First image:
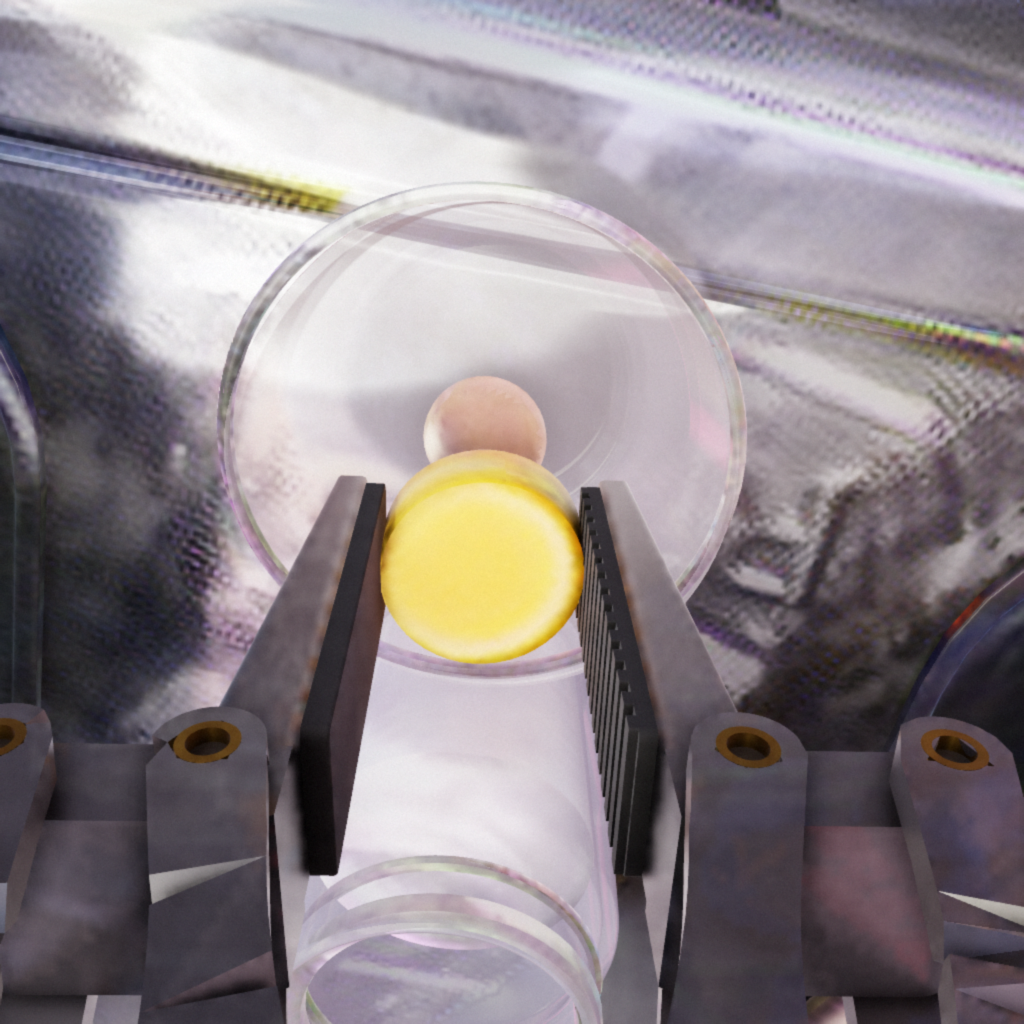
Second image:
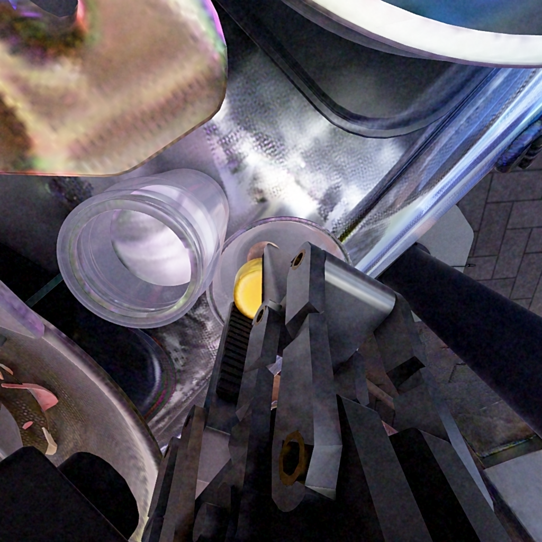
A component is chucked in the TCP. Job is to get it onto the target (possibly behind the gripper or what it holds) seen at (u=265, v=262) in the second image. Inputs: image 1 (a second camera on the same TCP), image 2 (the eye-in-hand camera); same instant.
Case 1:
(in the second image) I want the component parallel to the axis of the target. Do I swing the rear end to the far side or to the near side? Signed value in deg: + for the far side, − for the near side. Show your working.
If it were straight, the component would be seen about 25° from end-on
It's seen about 29° from end-on
Its rear end leans 29 - 25 = 4° to the far side, so its leading end points to the near side
Final answer: -4
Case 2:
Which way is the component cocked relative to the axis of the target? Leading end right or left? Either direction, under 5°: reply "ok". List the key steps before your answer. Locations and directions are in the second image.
Leading end at (262, 283)
10 mm back along its center line: (263, 292)
If it were straight, that would be at (263, 291)
The difference has a component of 0.4 px right
At about 1.88 px/mm, that's 0.4 / 1.88 = 0.2 mm
Its rear end leans asin(0.2 / 10) = 1° that way, so its leading end points left
Final answer: ok
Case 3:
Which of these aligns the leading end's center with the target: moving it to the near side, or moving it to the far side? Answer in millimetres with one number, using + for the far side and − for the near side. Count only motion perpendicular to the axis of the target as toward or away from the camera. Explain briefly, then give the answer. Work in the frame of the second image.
The second image: leading end at (262, 283), target at (265, 262)
The first image: leading end at (482, 537), target at (484, 452)
Let g be the gap along the axis, d the offset away from the second image's camera, and s the offset to the right in the second image
s ≈ -2.9 mm
In the second image it looks 11.4 mm out along the axis: 0.36 g + 0.93 d + 0.02 s = 11.4
In the first image it looks 13.9 mm out along the axis: 0.38 g - 0.62 d - 0.69 s = 13.9
Solving: g = 31.5 mm, d = 0.1 mm
Final answer: -0.1
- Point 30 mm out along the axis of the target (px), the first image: (473, 520)
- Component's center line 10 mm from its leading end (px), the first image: (481, 563)
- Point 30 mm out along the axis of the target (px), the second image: (267, 281)
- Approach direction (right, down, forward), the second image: [-0.06, -0.39, 0.92]
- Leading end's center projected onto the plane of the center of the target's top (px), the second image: (261, 263)
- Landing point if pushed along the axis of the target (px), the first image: (492, 464)
